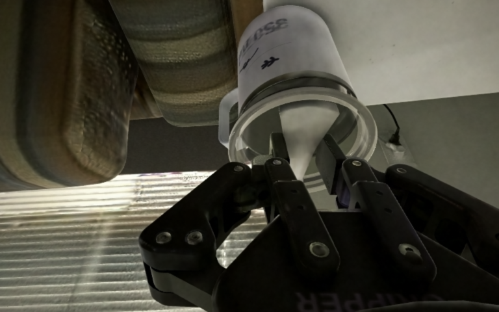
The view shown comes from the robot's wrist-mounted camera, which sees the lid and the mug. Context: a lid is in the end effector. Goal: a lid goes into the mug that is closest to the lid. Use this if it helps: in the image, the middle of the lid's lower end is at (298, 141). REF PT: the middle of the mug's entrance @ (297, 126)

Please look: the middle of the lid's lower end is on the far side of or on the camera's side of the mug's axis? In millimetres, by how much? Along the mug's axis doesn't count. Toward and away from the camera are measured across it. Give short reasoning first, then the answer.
Leading end at (298, 141), mug at (297, 126)
Gap along the axis ≈ 25.2 mm
Pushed straight in, it lands at (293, 113)
Its miss has a component of 13.1 px towards the camera
Scale that way ≈ 0.95 px/mm
Offset = 13.1 / 0.95 = 13.8 mm
Answer: camera's side, 13.8 mm

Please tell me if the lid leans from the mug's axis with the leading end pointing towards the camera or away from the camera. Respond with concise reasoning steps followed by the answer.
If it were straight, the lid would be seen about 51° from end-on
It's seen about 46° from end-on
Its rear end leans 51 - 46 = 5° towards the camera, so its leading end points away from the camera
Answer: away

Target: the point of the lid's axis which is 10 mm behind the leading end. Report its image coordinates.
(300, 152)

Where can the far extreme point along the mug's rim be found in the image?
(303, 158)

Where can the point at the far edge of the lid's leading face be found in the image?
(305, 179)

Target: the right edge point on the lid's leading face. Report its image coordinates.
(366, 128)

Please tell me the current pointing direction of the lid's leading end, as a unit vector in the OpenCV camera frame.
[0.00, -0.75, 0.67]

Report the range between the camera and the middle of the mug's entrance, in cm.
20.2 cm

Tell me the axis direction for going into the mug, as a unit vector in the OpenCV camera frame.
[-0.03, -0.80, 0.60]

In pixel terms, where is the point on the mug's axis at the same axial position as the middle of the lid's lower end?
(303, 153)

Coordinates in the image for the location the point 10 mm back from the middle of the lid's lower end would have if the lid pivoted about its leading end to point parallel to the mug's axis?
(300, 153)

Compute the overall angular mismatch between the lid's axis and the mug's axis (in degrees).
5°
